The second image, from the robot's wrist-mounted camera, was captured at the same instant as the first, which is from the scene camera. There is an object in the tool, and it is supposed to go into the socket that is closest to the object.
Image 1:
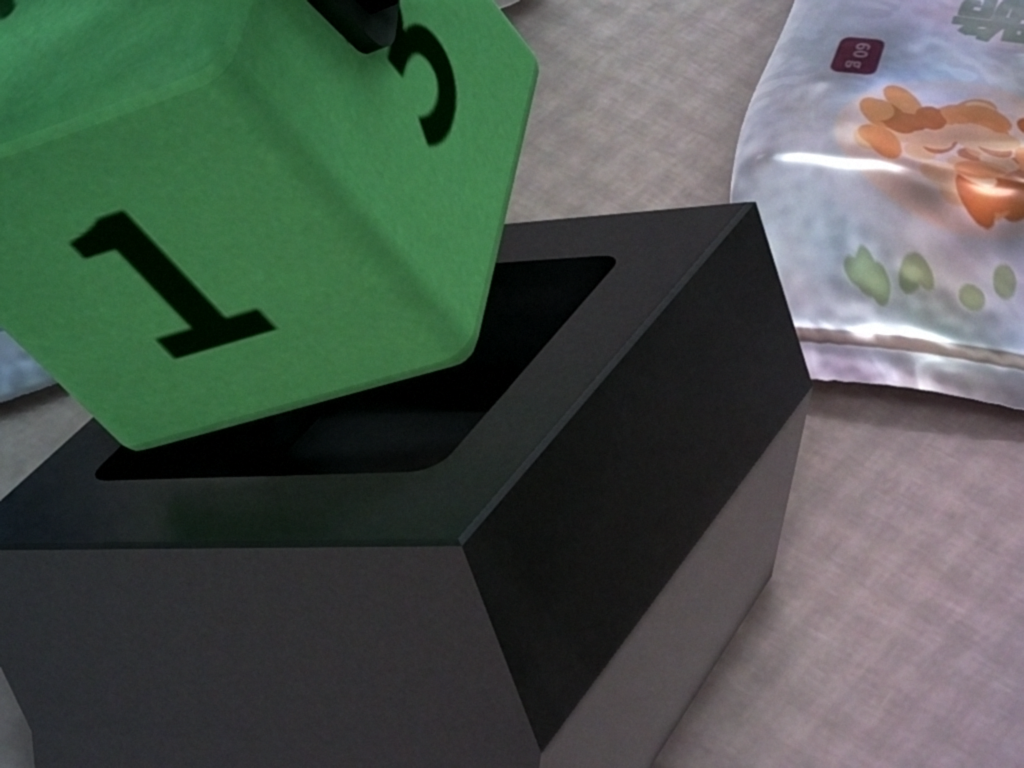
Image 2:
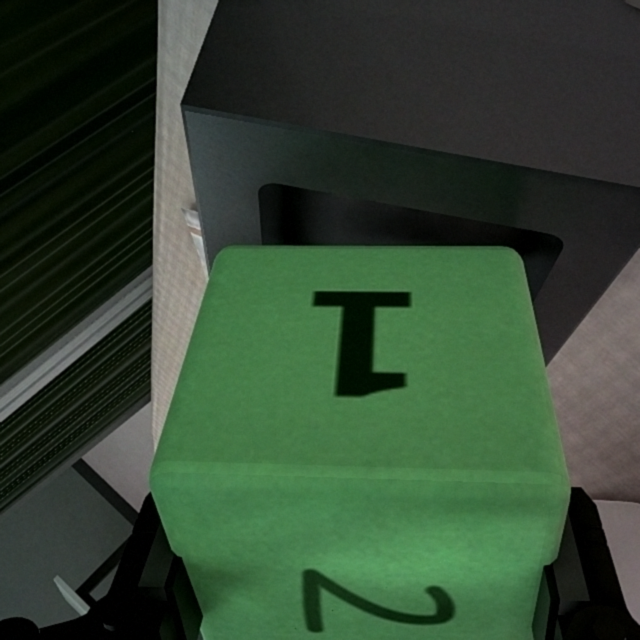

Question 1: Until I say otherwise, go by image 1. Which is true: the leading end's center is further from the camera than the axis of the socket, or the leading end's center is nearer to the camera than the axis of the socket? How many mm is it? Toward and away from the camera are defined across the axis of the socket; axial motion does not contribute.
Nearer, 0.9 mm

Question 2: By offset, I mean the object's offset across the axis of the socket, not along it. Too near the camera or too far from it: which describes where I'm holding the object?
Too near the camera.

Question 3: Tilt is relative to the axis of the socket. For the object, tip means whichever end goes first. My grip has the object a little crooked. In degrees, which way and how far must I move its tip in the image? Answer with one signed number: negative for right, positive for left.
17°

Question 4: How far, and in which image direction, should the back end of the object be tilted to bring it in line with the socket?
17° to the right

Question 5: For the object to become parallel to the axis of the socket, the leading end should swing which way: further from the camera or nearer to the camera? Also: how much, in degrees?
Nearer, 14 deg

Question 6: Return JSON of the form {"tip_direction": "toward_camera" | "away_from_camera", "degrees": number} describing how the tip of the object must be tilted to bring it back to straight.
{"tip_direction": "toward_camera", "degrees": 14}

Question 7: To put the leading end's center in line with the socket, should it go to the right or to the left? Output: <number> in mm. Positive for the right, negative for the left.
-3.6

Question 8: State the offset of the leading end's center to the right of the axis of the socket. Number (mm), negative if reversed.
3.6

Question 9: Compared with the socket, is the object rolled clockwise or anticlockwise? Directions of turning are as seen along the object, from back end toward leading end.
Anticlockwise

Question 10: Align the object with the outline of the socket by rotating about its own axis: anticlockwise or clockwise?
Clockwise

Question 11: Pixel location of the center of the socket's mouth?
(358, 364)

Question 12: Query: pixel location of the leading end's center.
(340, 258)

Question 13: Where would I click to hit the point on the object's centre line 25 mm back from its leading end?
(254, 161)

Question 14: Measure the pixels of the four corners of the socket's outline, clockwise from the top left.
(75, 481), (296, 277), (634, 249), (434, 471)

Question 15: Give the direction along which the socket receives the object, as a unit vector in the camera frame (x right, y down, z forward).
[0.31, 0.86, 0.40]

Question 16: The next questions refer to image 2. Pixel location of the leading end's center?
(371, 350)

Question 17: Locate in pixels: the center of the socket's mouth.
(395, 287)

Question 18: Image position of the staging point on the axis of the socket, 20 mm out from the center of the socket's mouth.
(384, 351)

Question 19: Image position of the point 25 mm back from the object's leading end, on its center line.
(368, 421)

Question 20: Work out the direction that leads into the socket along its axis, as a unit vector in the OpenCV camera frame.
[0.19, -0.87, 0.46]

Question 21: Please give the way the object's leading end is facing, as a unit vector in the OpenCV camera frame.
[0.08, -0.65, 0.75]

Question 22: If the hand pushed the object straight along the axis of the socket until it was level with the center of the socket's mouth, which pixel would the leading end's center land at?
(382, 287)

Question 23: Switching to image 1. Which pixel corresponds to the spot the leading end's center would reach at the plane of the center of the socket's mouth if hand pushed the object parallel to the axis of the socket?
(378, 358)

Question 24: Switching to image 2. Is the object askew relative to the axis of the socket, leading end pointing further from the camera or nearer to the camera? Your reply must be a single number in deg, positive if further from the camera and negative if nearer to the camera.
21

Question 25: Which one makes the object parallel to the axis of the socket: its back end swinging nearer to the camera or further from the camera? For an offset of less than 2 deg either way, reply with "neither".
Further
